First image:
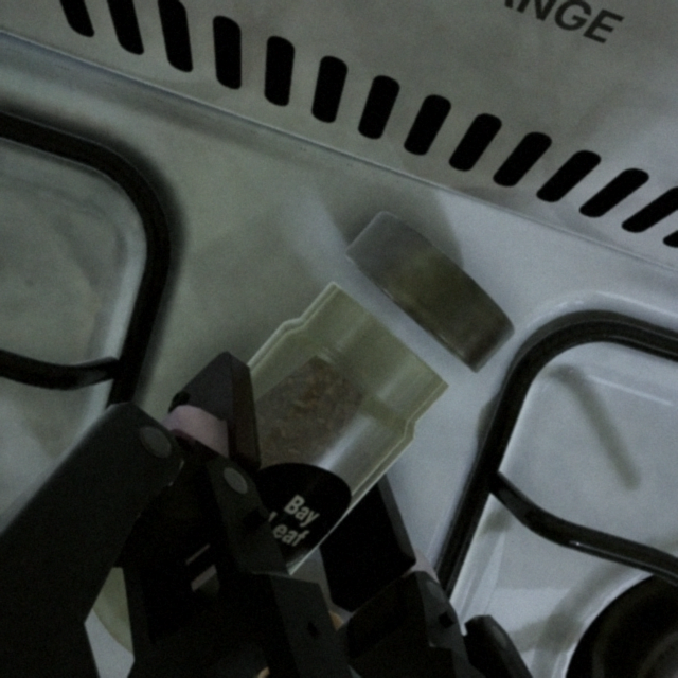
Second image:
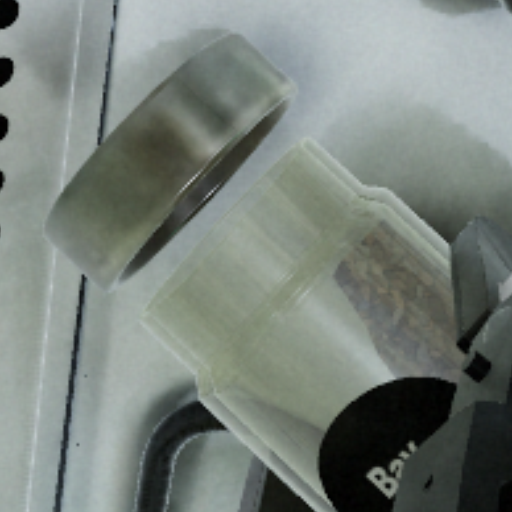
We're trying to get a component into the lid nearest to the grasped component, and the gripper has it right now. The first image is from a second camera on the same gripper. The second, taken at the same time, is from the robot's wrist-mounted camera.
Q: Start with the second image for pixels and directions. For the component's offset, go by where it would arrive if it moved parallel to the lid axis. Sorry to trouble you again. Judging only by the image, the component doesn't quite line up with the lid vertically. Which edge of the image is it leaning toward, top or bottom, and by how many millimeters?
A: Bottom, 2.2 mm
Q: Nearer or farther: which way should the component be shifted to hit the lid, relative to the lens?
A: Farther
